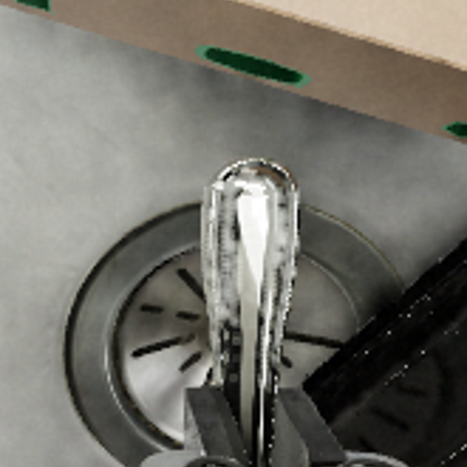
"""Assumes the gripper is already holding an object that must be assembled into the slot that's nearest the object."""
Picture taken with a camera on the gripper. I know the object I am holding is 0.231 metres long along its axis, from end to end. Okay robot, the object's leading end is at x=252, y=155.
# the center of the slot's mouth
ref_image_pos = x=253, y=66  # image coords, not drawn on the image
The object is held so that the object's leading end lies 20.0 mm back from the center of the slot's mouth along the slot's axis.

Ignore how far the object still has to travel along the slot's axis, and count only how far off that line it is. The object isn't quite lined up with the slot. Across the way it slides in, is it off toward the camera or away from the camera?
toward
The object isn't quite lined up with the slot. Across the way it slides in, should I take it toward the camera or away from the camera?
away
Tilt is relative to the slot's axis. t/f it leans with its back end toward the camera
false
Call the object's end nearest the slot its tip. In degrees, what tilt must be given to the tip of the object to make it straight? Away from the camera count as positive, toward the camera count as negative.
+8°
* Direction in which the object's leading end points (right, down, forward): [0.01, -0.99, -0.11]
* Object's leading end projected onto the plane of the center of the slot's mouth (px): x=278, y=64
